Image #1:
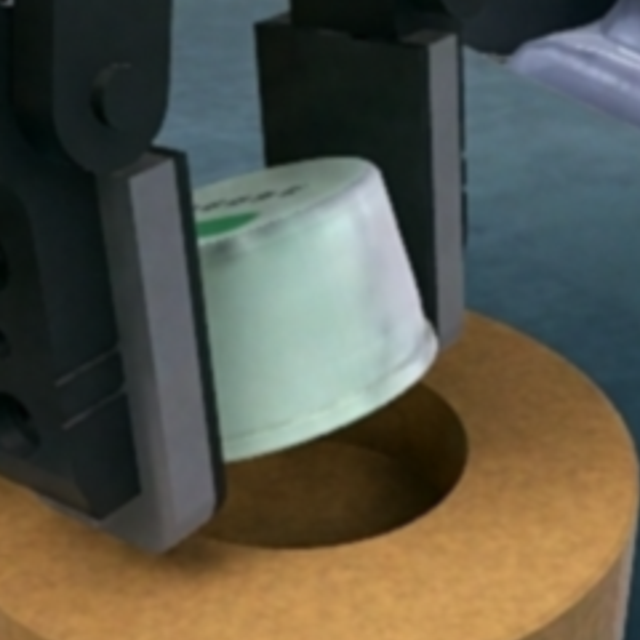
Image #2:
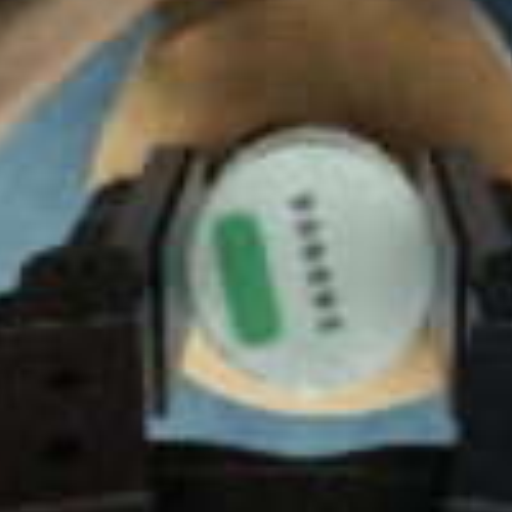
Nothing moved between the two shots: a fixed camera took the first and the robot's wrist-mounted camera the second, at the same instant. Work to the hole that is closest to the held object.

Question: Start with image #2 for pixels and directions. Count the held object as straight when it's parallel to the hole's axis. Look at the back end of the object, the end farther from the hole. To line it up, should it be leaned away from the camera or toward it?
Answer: Away
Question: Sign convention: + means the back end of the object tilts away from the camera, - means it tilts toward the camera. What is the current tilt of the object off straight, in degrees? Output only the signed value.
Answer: -21
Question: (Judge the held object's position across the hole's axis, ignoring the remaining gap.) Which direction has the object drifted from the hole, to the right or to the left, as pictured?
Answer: It has drifted to the left.
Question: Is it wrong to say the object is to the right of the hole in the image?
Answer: Yes
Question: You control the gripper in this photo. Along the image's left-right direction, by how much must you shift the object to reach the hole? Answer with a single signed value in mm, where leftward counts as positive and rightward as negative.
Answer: -2.2 mm
